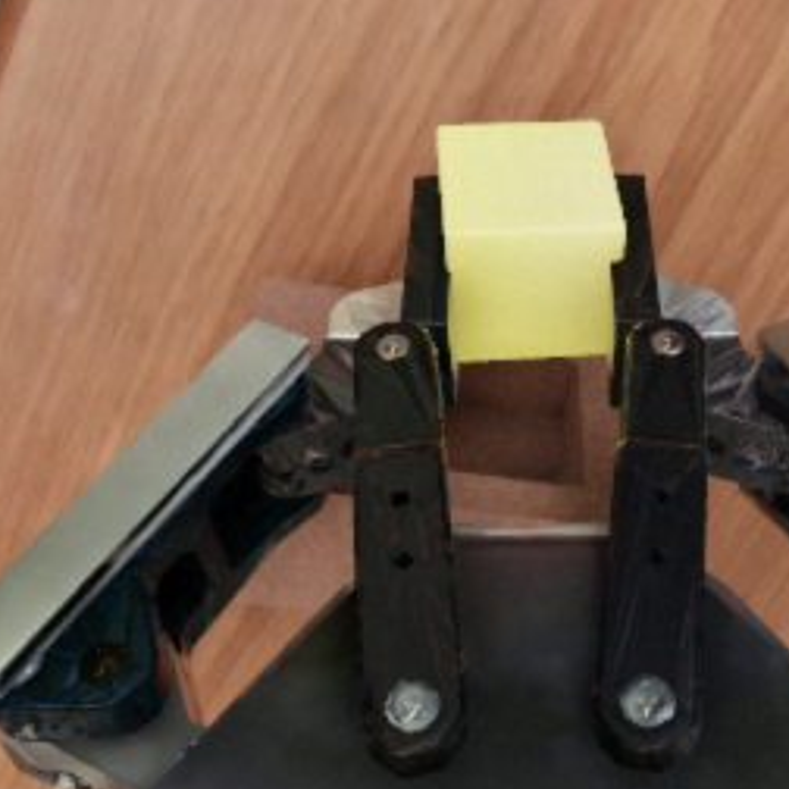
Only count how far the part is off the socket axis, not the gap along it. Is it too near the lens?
No
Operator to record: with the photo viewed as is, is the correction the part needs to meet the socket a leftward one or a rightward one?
Rightward
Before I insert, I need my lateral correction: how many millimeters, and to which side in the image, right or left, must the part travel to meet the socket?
2 mm, right
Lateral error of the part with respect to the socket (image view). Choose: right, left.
Left
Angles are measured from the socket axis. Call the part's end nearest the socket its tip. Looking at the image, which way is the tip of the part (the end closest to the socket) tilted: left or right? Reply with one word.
right
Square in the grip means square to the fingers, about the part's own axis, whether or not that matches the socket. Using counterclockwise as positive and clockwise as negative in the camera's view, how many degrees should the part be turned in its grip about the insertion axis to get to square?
-5°
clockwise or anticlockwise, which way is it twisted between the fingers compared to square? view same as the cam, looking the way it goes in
anticlockwise
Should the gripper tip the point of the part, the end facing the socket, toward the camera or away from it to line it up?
Toward the camera
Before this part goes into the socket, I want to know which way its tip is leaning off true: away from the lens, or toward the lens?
Away from the lens
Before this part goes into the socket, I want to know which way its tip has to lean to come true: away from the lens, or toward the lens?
Toward the lens
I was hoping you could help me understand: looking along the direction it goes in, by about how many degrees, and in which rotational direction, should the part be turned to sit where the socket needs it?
5° clockwise
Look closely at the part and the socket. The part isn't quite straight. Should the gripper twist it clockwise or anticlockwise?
clockwise
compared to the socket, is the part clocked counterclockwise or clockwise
counterclockwise
